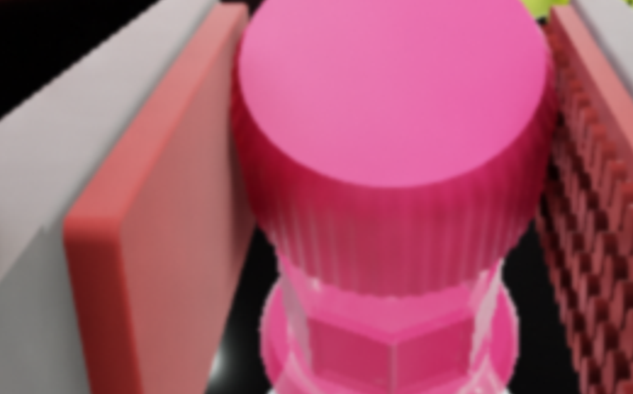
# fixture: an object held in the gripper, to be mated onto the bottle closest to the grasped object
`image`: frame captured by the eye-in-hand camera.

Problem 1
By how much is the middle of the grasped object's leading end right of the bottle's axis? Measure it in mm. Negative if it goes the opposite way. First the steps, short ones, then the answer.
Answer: Lower end at (394, 168), bottle at (390, 248)
Gap along the axis ≈ 10.2 mm
Pushed straight on, it lands at (393, 231)
Its miss has a component of 2.1 px right
Scale that way ≈ 9.07 px/mm
Offset = 2.1 / 9.07 = 0.2 mm
Answer: +0.2

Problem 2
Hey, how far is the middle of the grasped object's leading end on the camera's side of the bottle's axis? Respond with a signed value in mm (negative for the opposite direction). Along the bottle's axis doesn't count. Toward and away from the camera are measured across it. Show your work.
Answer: Lower end at (394, 168), bottle at (390, 248)
Gap along the axis ≈ 10.2 mm
Pushed straight on, it lands at (393, 231)
Its miss has a component of 17.1 px farther from the camera
Scale that way ≈ 7.16 px/mm
Offset = 17.1 / 7.16 = 2.4 mm
Answer: -2.4

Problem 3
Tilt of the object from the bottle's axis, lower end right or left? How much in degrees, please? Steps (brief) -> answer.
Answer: Lower end at (394, 168)
10 mm back along its center line: (393, 104)
If it were straight, that would be at (395, 95)
The difference has a component of 2.0 px left
At about 10.67 px/mm, that's 2.0 / 10.67 = 0.2 mm
Its back end leans asin(0.2 / 10) = 1° that way, so its lower end points right
Answer: Right, 1°

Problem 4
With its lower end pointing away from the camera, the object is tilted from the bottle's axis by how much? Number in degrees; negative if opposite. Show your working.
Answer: If it were straight, the object would be seen about 42° from end-on
It's seen about 36° from end-on
Its back end leans 42 - 36 = 6° closer to the camera, so its lower end points farther from the camera
Answer: +6
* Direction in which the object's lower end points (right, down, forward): [0.00, 0.41, 0.91]
